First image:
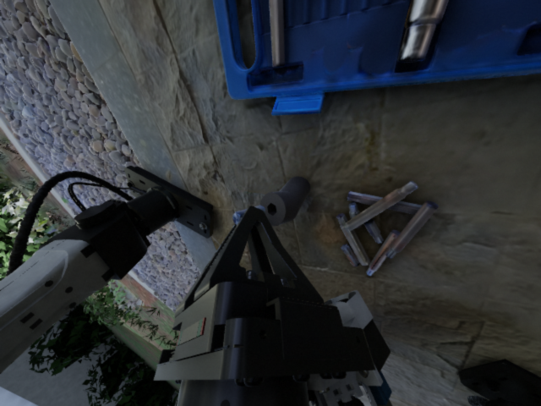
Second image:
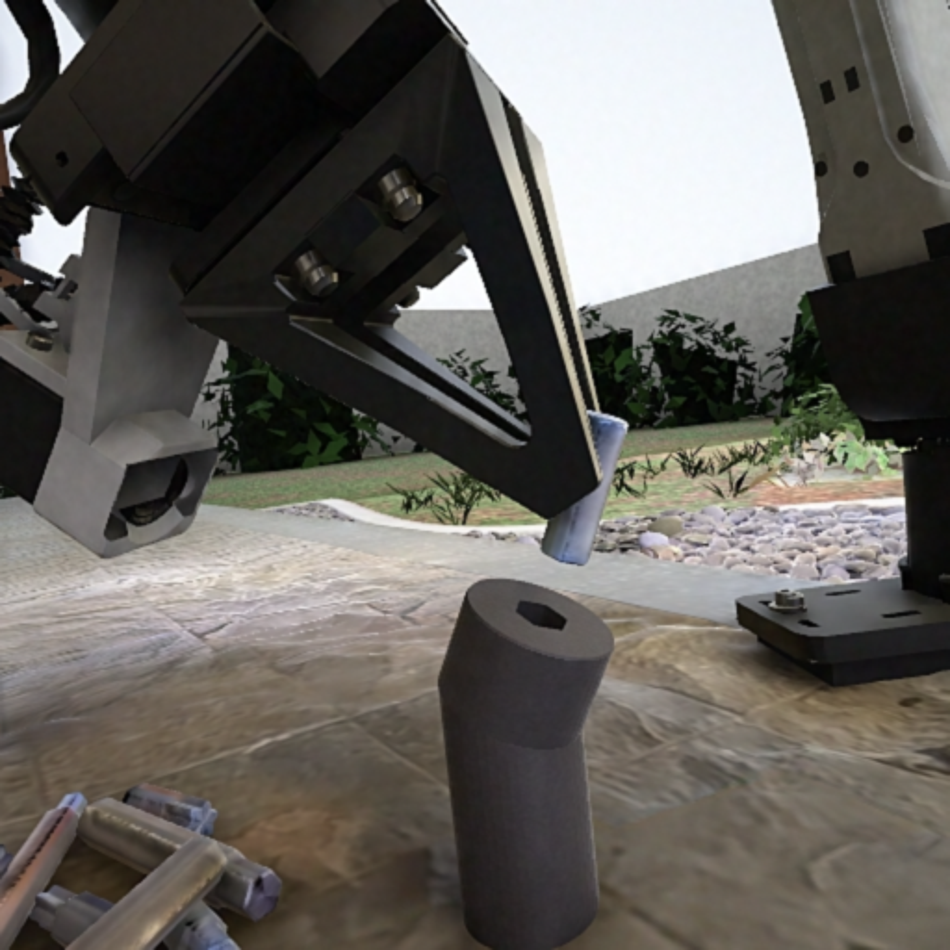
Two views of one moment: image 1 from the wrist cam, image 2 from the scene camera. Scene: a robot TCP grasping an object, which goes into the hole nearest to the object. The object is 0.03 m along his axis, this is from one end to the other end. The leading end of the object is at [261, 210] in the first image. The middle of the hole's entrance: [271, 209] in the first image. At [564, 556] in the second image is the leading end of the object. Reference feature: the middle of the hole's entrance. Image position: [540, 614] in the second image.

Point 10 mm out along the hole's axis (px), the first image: [264, 210]
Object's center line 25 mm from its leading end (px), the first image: [240, 217]
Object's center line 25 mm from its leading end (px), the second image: [597, 439]
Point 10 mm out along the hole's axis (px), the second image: [556, 572]
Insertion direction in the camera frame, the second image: [-0.29, 0.92, 0.25]
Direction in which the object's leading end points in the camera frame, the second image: [-0.24, 0.95, 0.21]
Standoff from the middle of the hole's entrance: 14.0 mm
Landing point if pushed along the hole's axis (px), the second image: [542, 616]
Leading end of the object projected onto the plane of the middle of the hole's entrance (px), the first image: [271, 208]
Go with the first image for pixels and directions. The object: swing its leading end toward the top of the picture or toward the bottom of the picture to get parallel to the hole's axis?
Down
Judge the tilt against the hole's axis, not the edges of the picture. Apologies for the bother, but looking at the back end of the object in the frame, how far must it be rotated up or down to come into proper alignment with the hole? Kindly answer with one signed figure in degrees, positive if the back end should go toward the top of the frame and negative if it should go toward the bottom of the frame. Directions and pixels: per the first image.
+4°
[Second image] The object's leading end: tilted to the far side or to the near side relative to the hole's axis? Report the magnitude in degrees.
Near side, 2°
